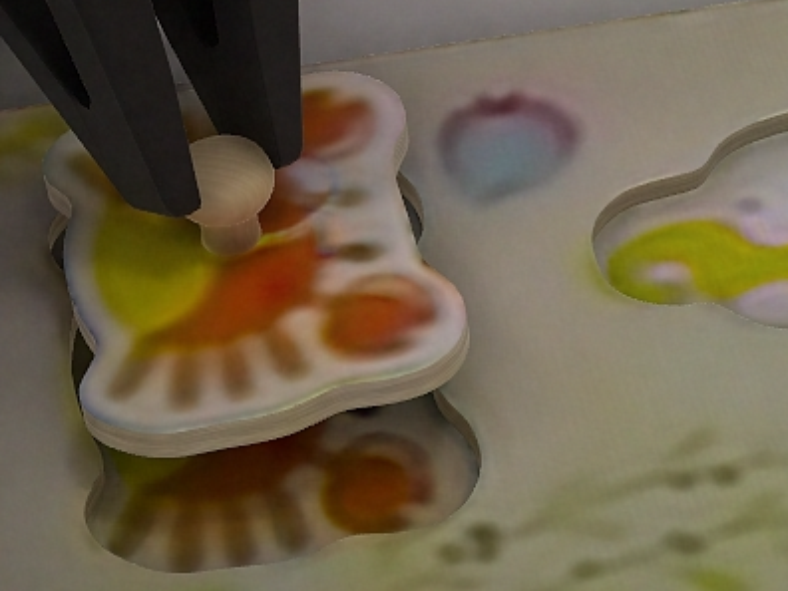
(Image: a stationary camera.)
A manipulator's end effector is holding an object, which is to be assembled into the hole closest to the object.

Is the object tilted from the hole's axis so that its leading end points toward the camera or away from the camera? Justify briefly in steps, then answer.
Leading end at (252, 263)
10 mm back along its center line: (240, 196)
If it were straight, that would be at (250, 205)
The difference has a component of 10.4 px away from the camera
At about 6.7 px/mm, that's 10.4 / 6.7 = 1.6 mm
Its top leans asin(1.6 / 10) = 9° that way, so its leading end points toward the camera
Answer: Toward
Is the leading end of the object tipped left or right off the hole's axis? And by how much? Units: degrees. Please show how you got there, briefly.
Leading end at (252, 263)
10 mm back along its center line: (240, 196)
If it were straight, that would be at (250, 205)
The difference has a component of 8.9 px left
At about 8.94 px/mm, that's 8.9 / 8.94 = 1.0 mm
Its top leans asin(1.0 / 10) = 6° that way, so its leading end points right
Answer: Right, 6°
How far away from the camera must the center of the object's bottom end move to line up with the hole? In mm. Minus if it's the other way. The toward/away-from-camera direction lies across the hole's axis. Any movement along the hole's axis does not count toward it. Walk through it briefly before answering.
Leading end at (252, 263), hole at (261, 348)
Gap along the axis ≈ 6.6 mm
Pushed straight in, it lands at (254, 300)
Its miss has a component of 48.7 px away from the camera
Scale that way ≈ 6.75 px/mm
Offset = 48.7 / 6.75 = 7.2 mm
Answer: -7.2
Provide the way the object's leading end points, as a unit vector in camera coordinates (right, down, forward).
[0.07, 0.77, 0.63]
